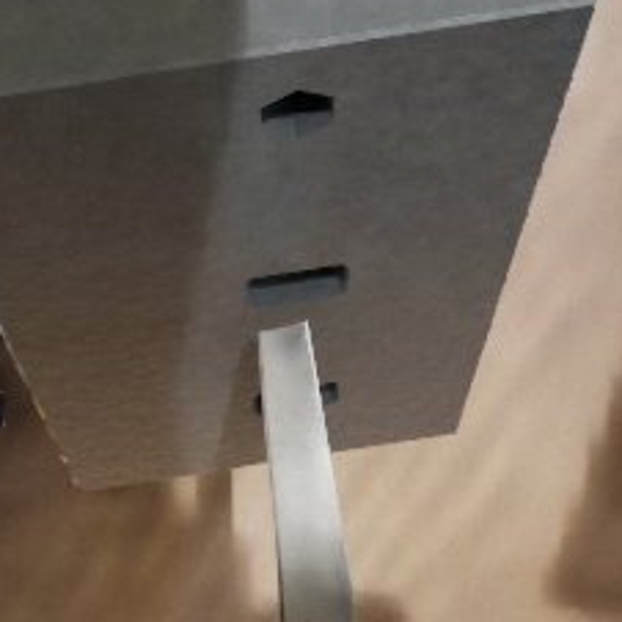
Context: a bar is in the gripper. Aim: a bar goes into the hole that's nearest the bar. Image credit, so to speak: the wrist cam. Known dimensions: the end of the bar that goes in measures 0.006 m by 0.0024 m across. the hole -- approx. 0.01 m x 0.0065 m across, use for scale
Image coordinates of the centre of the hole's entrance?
(296, 287)

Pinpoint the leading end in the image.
(282, 327)

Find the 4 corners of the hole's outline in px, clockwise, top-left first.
(244, 279), (349, 263), (346, 294), (246, 309)

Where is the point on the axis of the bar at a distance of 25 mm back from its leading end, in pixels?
(306, 568)

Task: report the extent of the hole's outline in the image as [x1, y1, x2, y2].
[244, 263, 349, 309]

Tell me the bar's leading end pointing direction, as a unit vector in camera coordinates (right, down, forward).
[-0.07, -0.91, 0.40]

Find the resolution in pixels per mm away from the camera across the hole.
4.6

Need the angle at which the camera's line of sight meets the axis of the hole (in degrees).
64°

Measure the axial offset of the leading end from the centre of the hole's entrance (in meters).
0.0039 m

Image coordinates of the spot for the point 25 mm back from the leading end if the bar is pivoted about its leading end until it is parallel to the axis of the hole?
(326, 577)

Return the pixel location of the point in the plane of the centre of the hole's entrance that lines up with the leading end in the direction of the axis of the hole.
(276, 291)

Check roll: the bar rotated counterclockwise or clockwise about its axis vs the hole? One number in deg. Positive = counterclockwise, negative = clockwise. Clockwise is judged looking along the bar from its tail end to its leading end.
2

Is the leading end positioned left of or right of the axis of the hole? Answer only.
left

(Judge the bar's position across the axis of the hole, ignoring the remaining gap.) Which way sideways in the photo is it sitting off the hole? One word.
left

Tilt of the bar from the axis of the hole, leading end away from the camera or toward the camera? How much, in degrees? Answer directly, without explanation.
away, 8°

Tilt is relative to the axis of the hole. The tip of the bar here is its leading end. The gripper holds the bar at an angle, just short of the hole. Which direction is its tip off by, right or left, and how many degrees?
Right, 4 degrees

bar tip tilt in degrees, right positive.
4

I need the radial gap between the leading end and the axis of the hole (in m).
0.0020 m
